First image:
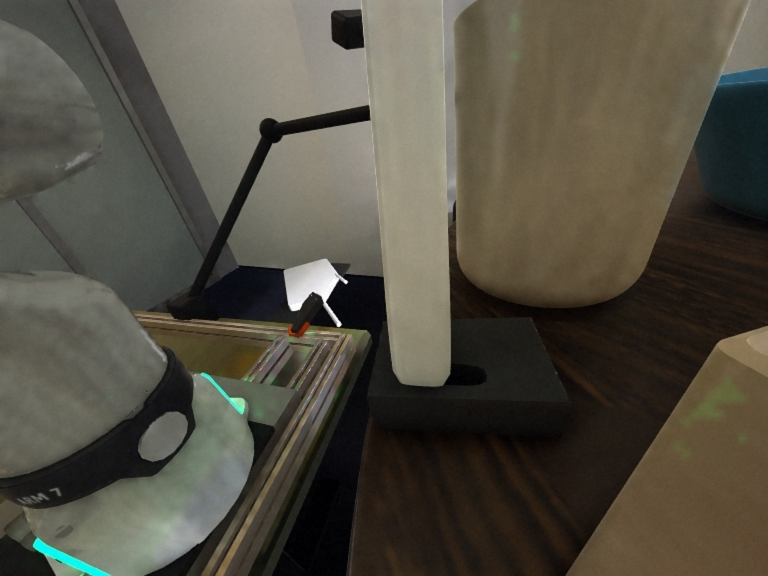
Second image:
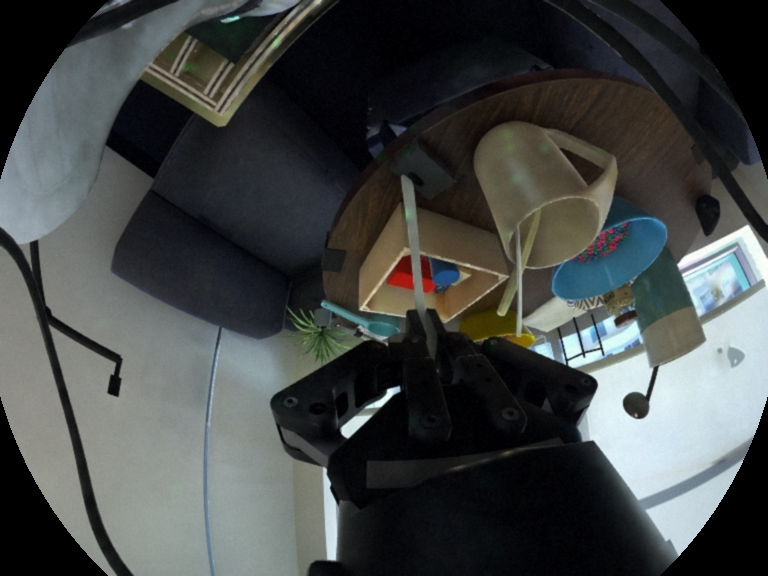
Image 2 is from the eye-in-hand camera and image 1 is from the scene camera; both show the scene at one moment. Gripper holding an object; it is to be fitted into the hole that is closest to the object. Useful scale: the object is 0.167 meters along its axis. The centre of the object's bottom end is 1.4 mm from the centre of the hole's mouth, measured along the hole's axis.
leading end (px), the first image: (421, 381)
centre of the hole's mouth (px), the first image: (449, 374)
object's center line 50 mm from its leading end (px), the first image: (411, 199)
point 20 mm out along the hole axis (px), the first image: (447, 318)
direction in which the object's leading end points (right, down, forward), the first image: [0.11, 0.81, 0.57]
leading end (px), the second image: (406, 178)
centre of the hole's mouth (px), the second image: (415, 179)
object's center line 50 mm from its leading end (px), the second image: (411, 221)
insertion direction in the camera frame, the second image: [-0.03, -0.86, 0.51]
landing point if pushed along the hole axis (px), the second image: (406, 177)
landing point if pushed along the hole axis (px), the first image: (422, 385)
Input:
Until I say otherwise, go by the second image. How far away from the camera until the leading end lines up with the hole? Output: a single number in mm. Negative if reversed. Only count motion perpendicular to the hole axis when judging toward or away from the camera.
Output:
3.8
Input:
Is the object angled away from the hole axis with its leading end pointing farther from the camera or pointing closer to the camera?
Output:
closer
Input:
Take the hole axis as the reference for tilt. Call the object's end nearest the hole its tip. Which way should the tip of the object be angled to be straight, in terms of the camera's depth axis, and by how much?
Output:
Away from the camera, 3.9°
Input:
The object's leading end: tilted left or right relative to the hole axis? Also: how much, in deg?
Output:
right, 0.9°
